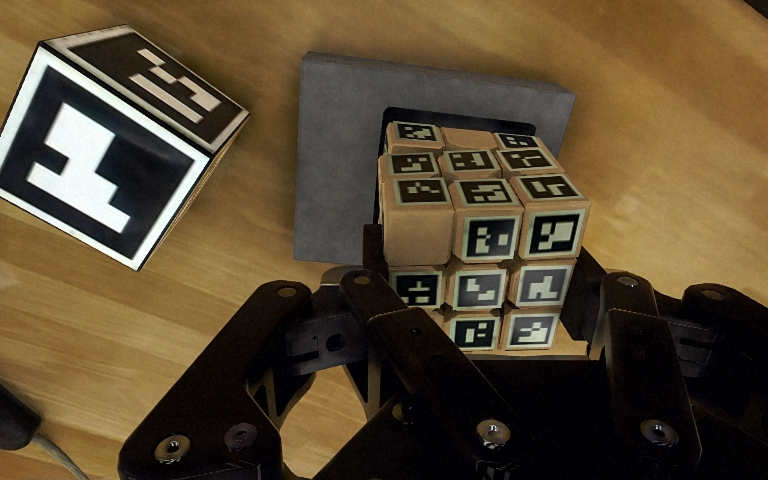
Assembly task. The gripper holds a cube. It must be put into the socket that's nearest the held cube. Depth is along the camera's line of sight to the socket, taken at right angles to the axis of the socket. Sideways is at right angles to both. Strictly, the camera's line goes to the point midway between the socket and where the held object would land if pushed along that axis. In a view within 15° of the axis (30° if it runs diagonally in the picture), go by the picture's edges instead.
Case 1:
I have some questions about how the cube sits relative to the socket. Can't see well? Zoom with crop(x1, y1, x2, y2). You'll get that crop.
crop(320, 90, 600, 370)
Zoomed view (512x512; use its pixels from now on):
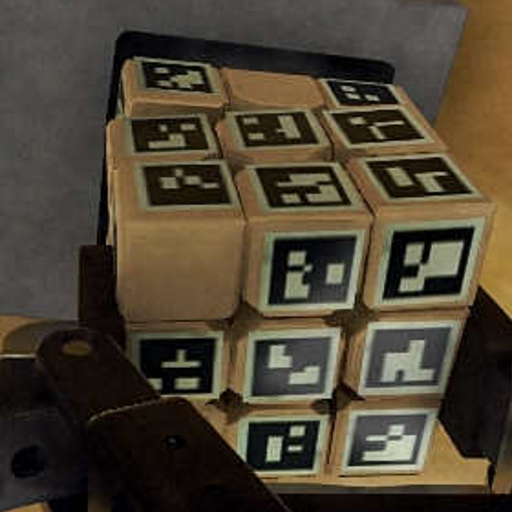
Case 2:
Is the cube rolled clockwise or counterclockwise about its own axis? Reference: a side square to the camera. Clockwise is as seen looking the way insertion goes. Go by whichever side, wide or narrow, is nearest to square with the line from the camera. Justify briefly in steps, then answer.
Across its leading end, its midline runs from x=108, y=180 to x=369, y=204
Square to the camera, that would run from x=113, y=226 to x=373, y=157
So it's rolled about 23° clockwise
Answer: Clockwise
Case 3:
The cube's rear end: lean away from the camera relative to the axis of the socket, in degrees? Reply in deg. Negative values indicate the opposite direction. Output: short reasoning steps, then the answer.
Leading end at x=240, y=192
50 mm back along its center line: x=278, y=341
If it were straight, that would be at x=286, y=313
The difference has a component of 24.0 px away from the camera
At about 4.98 px/mm, that's 24.0 / 4.98 = 4.8 mm
Its rear end leans asin(4.8 / 50) = 6° that way, so its leading end points towards the camera
Answer: 6
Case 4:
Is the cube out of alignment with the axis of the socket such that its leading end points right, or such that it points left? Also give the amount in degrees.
3° right
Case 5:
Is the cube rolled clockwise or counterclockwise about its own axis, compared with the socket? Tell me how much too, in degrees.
1° counterclockwise
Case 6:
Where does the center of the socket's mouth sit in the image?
x=234, y=179
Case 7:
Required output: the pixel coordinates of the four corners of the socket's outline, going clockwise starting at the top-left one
x=117, y=28, x=401, y=63, x=332, y=305, x=85, y=281
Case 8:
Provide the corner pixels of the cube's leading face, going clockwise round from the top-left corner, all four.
x=123, y=53, x=408, y=82, x=336, y=307, x=95, y=287
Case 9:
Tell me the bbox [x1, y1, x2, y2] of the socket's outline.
[85, 28, 401, 305]
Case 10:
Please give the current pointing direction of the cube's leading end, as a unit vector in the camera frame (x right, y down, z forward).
[-0.01, -0.58, 0.82]
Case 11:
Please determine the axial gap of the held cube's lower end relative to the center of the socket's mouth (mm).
9.9
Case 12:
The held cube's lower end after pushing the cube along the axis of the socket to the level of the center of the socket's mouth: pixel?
x=233, y=175
